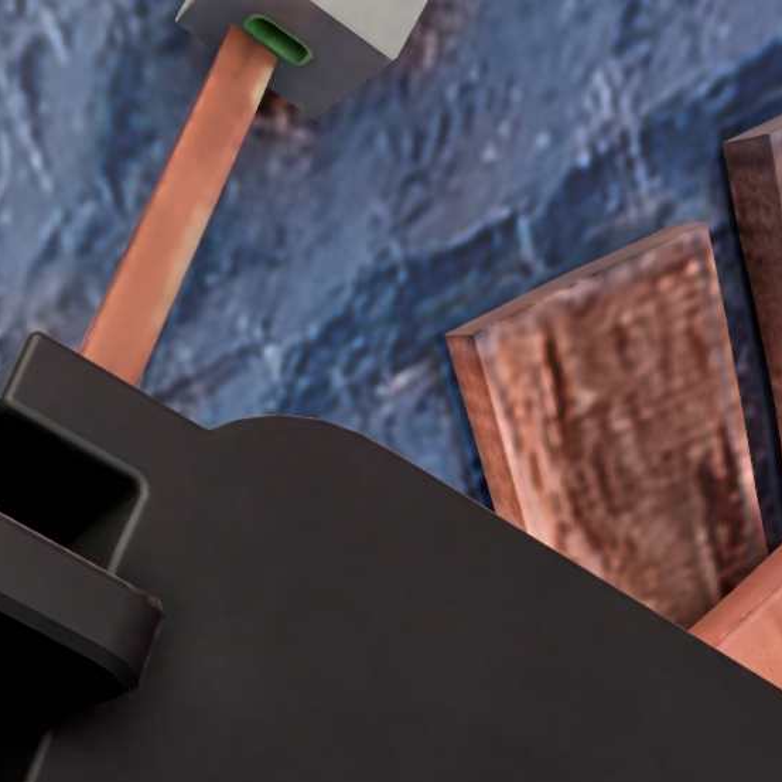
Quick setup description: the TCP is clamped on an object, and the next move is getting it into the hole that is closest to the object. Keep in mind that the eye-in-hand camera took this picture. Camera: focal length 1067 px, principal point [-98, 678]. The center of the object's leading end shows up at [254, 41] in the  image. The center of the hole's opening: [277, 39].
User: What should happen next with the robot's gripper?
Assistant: Swing the object's tail end 3 deg left and 14 deg to the far side, pivoting on its leading end. Move the object 0.0035 m right. Then slide it straight in.
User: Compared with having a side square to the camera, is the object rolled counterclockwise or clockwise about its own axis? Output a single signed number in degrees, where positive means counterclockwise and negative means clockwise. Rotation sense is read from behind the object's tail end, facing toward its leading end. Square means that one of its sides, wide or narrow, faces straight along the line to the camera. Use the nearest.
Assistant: -16
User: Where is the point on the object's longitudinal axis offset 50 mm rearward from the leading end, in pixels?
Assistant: [150, 264]
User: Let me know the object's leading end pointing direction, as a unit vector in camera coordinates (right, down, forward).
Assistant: [0.42, -0.88, 0.22]
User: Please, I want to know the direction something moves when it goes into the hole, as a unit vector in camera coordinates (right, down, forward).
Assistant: [0.47, -0.88, -0.03]
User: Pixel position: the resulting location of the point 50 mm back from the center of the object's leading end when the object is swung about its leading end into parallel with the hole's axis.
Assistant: [122, 290]
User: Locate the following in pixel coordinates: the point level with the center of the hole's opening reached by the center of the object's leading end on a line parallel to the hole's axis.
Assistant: [261, 29]
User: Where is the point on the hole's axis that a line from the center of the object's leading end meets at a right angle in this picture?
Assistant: [271, 51]
